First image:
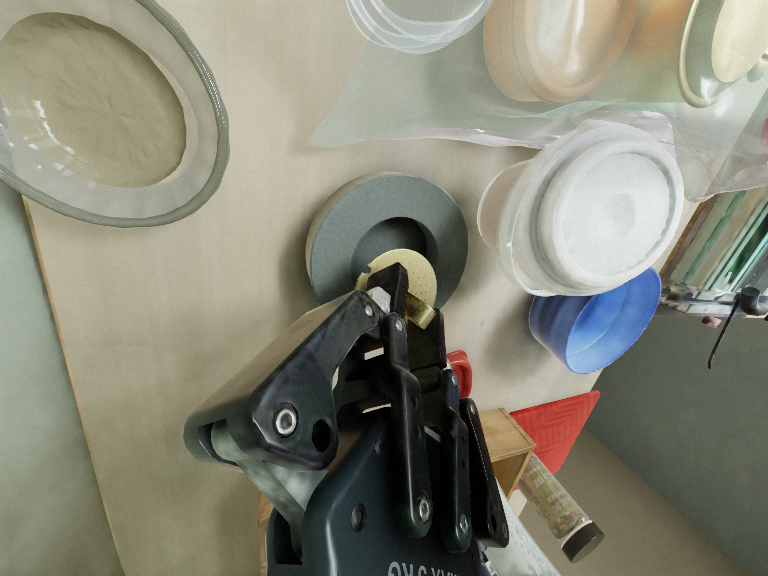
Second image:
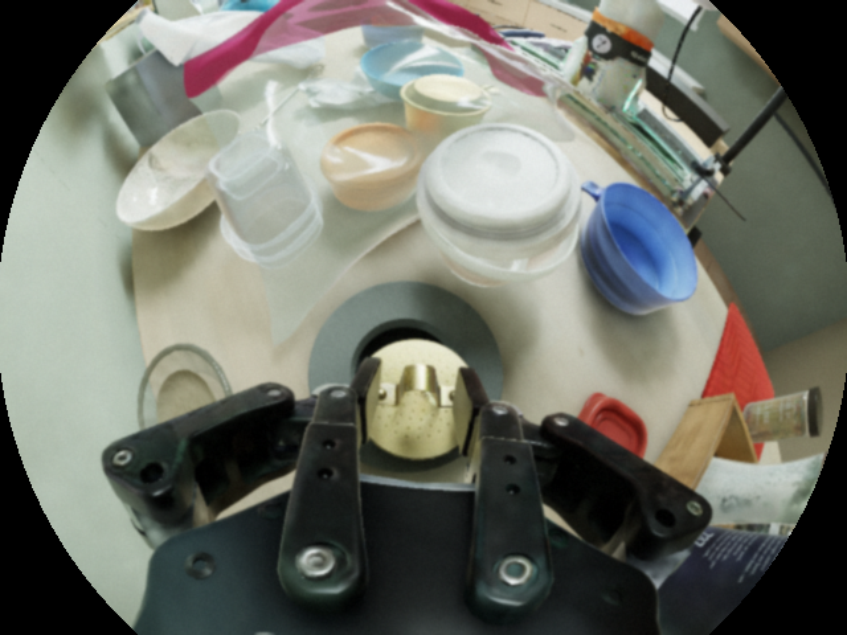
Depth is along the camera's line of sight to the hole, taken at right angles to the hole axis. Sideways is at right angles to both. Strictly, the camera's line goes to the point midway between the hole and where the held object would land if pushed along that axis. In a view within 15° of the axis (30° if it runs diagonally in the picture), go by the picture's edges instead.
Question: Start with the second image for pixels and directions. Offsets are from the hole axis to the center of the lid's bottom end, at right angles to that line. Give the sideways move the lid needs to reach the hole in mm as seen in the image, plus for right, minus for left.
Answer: -5 mm
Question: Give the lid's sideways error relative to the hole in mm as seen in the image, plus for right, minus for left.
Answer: +5 mm
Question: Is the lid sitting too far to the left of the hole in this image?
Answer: No
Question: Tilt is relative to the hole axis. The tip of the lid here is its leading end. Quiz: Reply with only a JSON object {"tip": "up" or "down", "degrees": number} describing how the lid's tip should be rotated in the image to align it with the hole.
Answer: {"tip": "up", "degrees": 13}
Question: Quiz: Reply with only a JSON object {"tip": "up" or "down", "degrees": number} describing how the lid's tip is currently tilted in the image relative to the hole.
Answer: {"tip": "down", "degrees": 13}
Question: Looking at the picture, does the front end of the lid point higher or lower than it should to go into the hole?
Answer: lower
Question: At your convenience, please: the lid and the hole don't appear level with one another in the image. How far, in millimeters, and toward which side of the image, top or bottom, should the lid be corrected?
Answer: Toward the top, 15 mm
